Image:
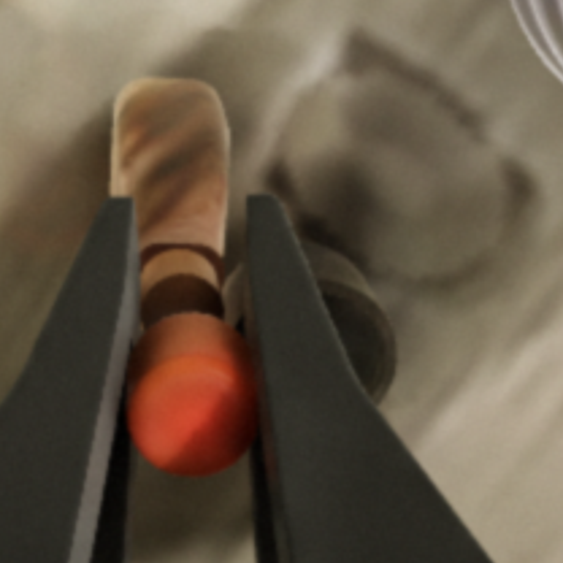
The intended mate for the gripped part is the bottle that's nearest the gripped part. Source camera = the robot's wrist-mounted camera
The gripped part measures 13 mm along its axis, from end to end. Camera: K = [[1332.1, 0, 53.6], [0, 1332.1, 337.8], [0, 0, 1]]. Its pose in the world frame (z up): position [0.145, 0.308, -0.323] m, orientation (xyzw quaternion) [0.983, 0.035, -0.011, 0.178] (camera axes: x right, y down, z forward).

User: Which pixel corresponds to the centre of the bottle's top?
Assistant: [182, 313]
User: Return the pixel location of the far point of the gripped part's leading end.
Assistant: [201, 428]
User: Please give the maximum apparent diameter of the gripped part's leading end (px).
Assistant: 128
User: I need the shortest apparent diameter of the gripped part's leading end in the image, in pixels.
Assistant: 119
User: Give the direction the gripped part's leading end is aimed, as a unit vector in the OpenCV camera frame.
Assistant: [0.09, -0.32, 0.94]
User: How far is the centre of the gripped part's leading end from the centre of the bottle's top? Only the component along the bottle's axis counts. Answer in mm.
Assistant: 16.8 mm
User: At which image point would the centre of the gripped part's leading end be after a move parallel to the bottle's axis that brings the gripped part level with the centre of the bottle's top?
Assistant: [181, 313]
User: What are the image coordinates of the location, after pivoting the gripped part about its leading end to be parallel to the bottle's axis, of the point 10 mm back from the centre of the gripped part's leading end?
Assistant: [198, 410]
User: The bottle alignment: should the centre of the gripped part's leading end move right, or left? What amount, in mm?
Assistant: 0.1 mm right
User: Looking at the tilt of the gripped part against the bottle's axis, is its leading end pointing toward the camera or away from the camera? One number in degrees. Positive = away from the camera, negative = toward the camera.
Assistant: 2
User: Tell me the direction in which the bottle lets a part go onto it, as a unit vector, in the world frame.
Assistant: [0.00, 0.00, -1.00]
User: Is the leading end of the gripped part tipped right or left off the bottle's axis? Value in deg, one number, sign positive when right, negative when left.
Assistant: 3
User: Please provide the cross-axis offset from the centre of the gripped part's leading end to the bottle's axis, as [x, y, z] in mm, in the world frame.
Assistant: [0.1, 0.0, 0.0]
